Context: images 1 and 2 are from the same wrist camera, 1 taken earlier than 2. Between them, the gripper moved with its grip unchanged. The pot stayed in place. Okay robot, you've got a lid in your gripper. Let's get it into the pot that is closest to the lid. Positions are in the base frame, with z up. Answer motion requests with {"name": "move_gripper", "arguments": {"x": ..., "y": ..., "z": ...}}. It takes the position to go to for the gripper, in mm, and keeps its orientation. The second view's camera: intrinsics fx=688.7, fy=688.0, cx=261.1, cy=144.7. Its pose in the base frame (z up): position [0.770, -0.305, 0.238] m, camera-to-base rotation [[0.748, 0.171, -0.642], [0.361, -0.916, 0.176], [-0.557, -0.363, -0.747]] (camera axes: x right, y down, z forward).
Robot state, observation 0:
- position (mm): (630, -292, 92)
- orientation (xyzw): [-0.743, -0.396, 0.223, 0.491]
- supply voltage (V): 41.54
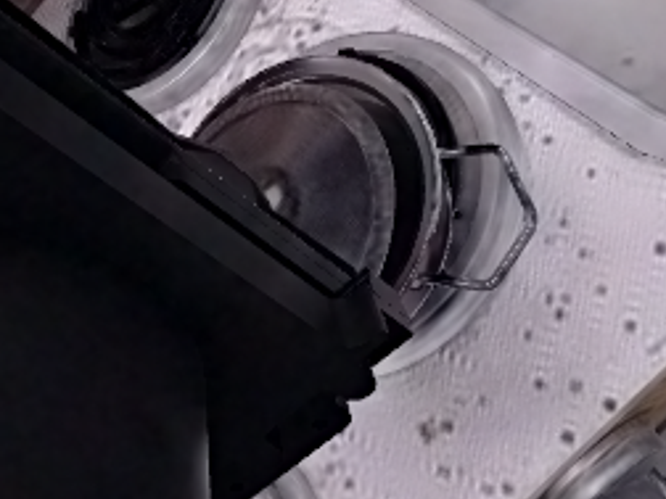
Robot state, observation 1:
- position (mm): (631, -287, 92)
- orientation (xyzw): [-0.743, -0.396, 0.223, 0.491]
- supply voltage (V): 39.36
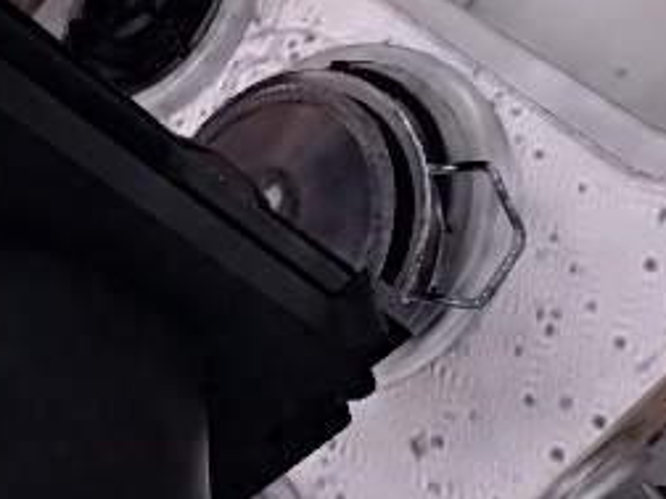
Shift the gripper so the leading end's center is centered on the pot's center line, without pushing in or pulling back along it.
{"name": "move_gripper", "arguments": {"x": 631, "y": -282, "z": 92}}
